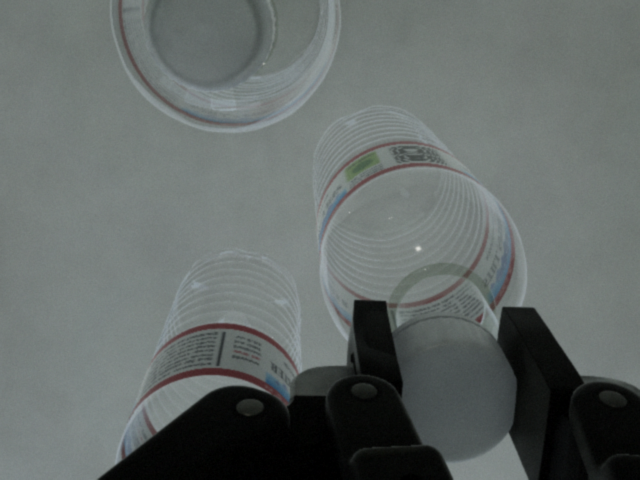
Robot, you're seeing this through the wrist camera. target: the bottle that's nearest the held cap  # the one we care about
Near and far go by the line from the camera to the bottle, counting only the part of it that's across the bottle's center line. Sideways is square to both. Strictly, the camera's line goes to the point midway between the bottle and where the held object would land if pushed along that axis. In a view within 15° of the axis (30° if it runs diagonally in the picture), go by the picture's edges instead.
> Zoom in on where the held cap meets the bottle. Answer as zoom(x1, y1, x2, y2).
zoom(250, 100, 620, 470)
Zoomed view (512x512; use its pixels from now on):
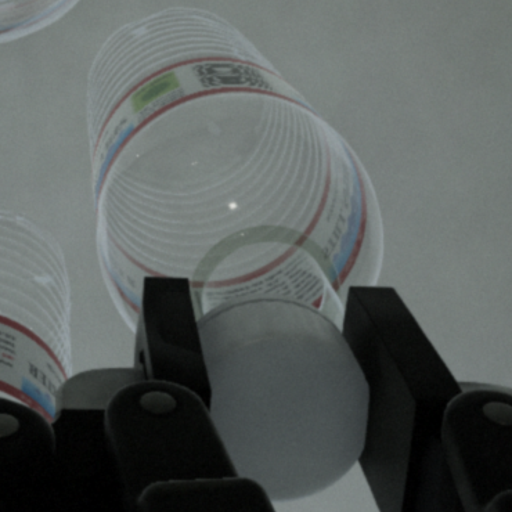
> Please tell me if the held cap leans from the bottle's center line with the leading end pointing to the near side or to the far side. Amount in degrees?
3.2° to the far side
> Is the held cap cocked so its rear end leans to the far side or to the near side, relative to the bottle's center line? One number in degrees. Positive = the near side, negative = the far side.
3.2
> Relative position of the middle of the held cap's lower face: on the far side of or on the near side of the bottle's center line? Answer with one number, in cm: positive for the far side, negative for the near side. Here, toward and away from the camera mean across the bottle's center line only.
-0.8
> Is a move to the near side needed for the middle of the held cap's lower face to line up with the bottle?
No
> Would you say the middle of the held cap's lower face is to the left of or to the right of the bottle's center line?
Left
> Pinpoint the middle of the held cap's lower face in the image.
x=262, y=377
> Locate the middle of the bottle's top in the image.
x=265, y=299
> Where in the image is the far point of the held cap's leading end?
x=293, y=452
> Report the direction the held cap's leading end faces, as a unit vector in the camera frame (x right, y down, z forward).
[-0.02, -0.27, 0.96]
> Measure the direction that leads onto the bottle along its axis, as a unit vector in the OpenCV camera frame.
[-0.04, -0.32, 0.95]
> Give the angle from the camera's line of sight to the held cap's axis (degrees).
27.0
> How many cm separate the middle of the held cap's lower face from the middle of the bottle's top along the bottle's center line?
4.1 cm
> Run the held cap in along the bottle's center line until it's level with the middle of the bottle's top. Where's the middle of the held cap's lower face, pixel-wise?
x=222, y=275
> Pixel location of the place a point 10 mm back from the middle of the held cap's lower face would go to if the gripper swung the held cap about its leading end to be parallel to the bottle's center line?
x=274, y=410
